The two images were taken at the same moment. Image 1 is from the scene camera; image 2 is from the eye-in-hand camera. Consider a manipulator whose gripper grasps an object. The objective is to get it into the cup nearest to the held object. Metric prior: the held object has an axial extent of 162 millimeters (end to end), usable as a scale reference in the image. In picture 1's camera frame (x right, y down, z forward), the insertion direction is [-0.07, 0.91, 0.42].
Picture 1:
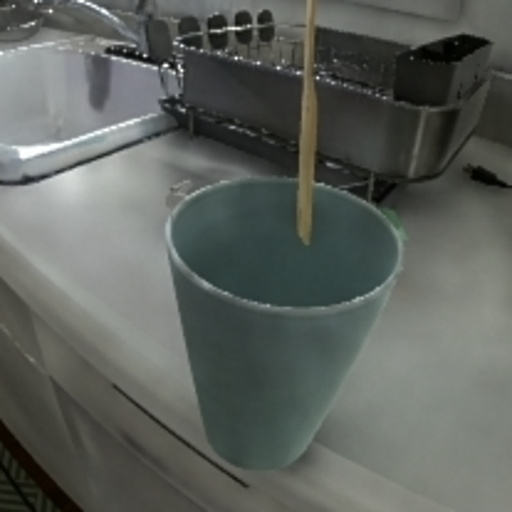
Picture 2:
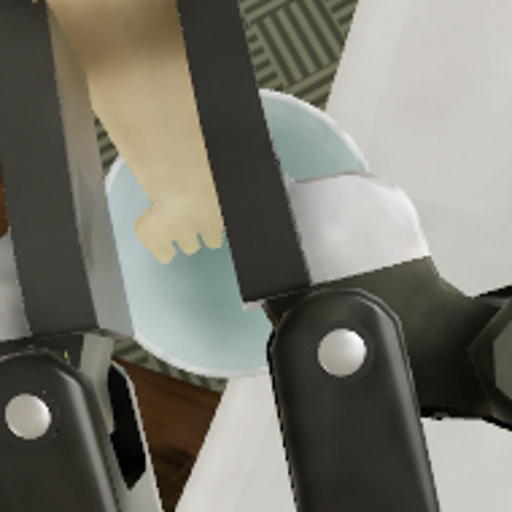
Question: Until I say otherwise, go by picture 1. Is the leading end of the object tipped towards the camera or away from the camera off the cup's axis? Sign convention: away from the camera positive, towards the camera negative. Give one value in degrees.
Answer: -13
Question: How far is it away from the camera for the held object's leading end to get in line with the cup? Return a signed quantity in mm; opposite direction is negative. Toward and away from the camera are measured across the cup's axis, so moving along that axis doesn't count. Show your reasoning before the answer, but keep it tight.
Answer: Picture 1: leading end at (302, 232), cup at (286, 230)
Picture 2: leading end at (203, 250), cup at (230, 229)
Let g be the gap along the axis, d the offset away from picture 1's camera, and s the offset to the right in picture 1
s ≈ 5.5 mm
In picture 1 it looks 0.0 mm out along the axis: 0.85 g + 0.53 d - 0.01 s = 0.0
In picture 2 it looks 4.1 mm out along the axis: 0.28 g - 0.79 d - 0.54 s = 4.1
Solving: g = 4.6 mm, d = -7.3 mm
Answer: 7.3
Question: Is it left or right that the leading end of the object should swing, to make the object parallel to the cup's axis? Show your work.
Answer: Leading end at (302, 232)
50 mm back along its center line: (311, 86)
If it were straight, that would be at (321, 92)
The difference has a component of 10.1 px left
At about 3.17 px/mm, that's 10.1 / 3.17 = 3.2 mm
Its rear end leans asin(3.2 / 50) = 4° that way, so its leading end points right
Answer: left
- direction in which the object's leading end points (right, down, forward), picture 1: [-0.04, 0.98, 0.20]
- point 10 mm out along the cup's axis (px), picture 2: (221, 225)
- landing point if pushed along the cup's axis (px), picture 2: (208, 251)
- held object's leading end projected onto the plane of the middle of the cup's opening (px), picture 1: (300, 243)
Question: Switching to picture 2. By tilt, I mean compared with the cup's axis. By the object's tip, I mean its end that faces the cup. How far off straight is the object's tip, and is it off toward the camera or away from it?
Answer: 9°, away from the camera
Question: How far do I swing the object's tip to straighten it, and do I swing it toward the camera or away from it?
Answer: 9°, toward the camera
